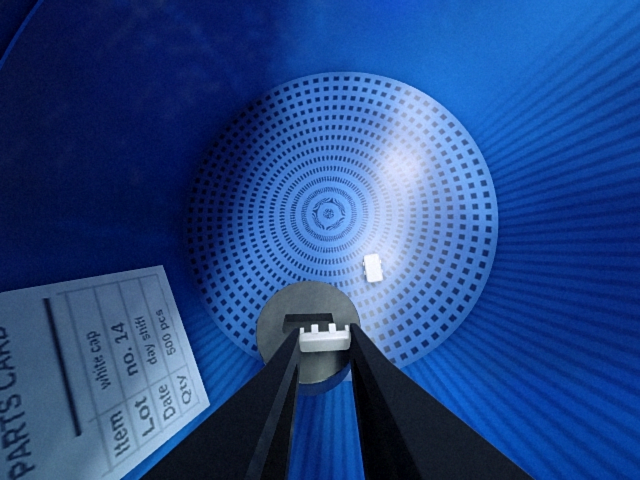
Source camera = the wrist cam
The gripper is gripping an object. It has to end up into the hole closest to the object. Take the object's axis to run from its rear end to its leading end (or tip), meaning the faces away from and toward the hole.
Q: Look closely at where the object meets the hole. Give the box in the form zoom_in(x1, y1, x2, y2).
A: zoom_in(260, 280, 410, 430)
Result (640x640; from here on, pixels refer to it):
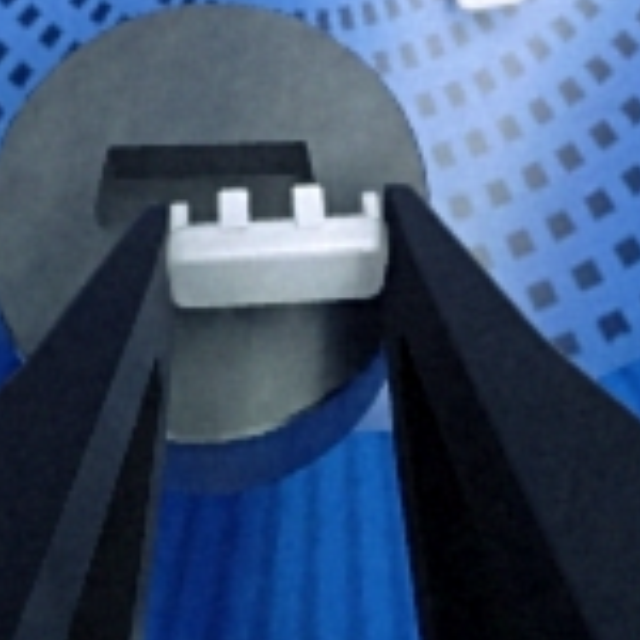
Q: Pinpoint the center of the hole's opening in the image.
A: [206, 183]
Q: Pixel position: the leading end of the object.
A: [276, 277]
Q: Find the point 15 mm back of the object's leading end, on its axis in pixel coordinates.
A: [276, 219]
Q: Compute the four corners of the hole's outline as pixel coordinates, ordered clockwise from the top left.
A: [101, 146], [312, 140], [318, 222], [93, 228]
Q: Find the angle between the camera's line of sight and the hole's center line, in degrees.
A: 26°
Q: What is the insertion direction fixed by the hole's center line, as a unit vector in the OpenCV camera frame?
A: [0.01, 0.72, 0.69]
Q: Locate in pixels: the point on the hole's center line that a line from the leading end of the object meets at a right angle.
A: [205, 173]
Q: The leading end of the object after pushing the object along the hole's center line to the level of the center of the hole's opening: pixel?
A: [276, 286]
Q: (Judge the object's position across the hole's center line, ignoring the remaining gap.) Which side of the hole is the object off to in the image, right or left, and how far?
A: Right, 8 mm
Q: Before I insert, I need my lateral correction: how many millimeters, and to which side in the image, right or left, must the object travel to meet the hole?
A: 8 mm, left
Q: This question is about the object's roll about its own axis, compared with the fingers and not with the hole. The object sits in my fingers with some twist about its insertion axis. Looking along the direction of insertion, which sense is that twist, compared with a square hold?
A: Counterclockwise
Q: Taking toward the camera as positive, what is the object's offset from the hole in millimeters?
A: 13 mm
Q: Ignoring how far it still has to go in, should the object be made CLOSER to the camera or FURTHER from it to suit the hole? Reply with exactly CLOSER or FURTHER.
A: FURTHER
